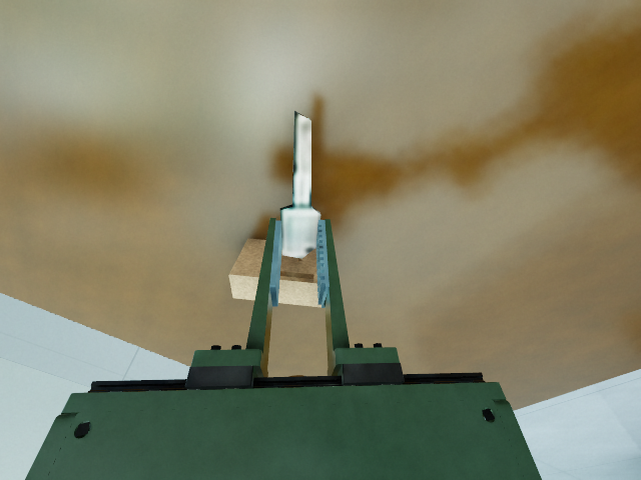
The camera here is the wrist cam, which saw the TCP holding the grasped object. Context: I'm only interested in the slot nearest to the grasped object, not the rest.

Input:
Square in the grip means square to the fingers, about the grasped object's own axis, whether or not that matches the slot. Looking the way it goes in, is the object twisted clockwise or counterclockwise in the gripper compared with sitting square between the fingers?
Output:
It's twisted counterclockwise in the gripper.
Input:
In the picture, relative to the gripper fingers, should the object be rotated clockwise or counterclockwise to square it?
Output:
It should be rotated clockwise.
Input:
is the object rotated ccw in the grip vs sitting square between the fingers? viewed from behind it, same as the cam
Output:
yes
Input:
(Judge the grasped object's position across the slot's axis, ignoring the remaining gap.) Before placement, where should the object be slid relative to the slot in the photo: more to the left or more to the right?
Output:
It should be slid more to the left.
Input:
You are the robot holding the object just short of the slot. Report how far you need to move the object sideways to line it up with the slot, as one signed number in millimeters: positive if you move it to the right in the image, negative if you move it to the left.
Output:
-2.0 mm
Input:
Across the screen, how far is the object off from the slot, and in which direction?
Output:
2.0 mm to the right
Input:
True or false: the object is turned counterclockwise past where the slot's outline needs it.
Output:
True
